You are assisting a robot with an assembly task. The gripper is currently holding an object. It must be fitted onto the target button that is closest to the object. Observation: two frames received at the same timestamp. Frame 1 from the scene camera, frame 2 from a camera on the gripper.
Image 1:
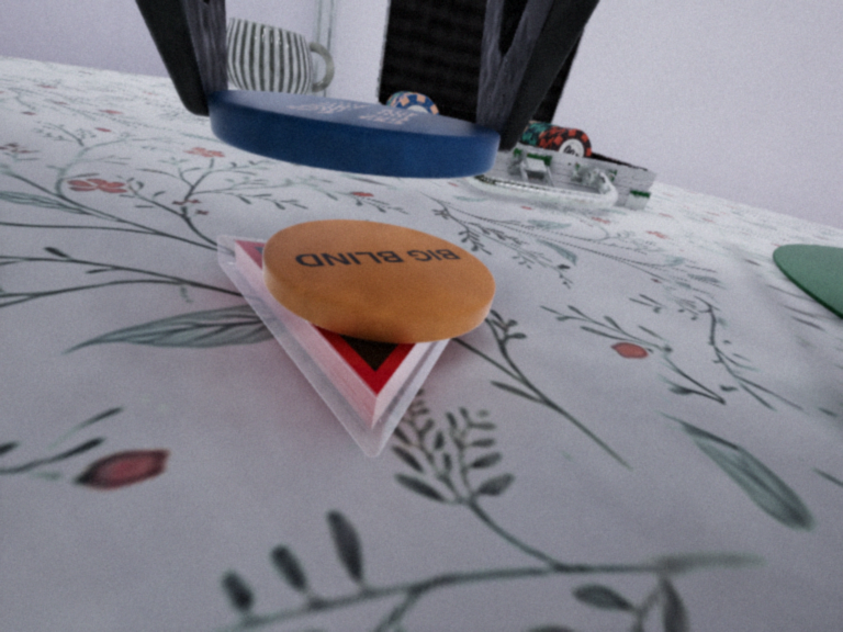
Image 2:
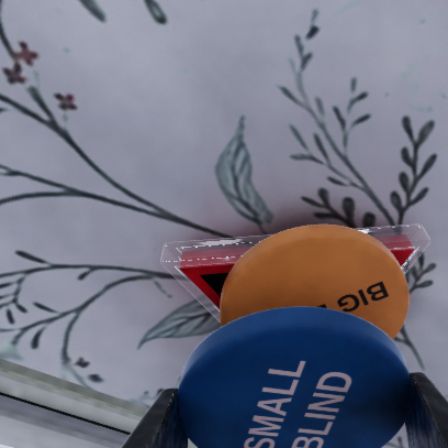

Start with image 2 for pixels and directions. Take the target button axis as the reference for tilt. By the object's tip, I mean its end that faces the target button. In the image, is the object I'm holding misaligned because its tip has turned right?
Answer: Yes
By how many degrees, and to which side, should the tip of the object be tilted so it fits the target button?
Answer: 3.5° to the left
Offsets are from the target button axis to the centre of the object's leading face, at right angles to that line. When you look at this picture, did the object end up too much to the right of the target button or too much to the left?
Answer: left
